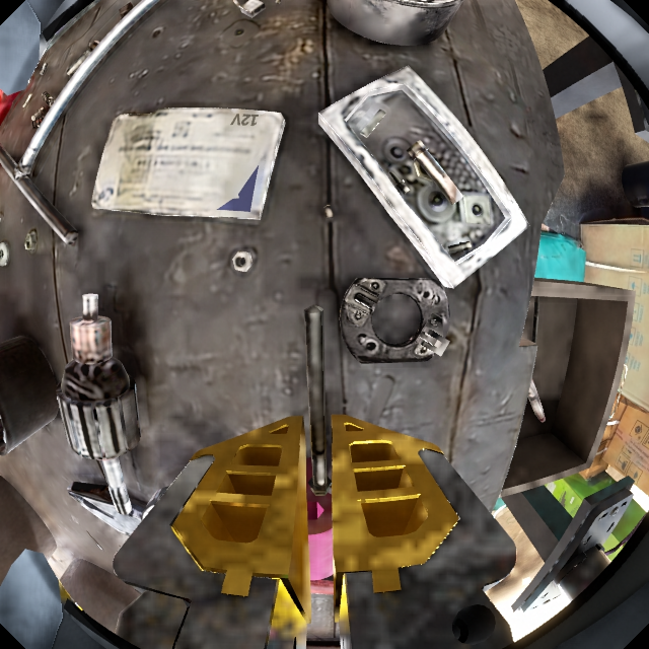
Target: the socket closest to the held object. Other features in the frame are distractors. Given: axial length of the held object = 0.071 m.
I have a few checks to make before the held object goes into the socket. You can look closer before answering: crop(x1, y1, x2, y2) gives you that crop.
crop(250, 400, 400, 550)
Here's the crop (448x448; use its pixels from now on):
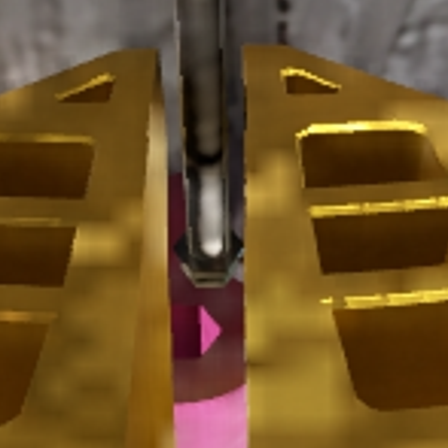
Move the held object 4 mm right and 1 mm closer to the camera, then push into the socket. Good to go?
Not yet. That move goes the wrong way. Tilt the held object's tail end 10 deg farther from the camera, pivoting on its leading end. Shift the held object 4 mm left and 1 mm closer to the camera. Then slide it straight in.
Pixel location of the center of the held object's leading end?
[210, 267]
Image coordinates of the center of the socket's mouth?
[177, 330]
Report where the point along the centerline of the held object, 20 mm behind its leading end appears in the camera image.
[205, 161]
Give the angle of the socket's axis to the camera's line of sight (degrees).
43
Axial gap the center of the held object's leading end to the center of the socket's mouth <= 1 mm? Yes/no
no
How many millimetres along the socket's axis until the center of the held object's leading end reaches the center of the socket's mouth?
10 mm
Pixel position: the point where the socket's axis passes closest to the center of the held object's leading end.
[174, 277]
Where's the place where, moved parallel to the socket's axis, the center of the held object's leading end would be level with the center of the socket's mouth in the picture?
[211, 321]
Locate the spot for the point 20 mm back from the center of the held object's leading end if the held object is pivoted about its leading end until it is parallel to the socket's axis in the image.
[206, 142]
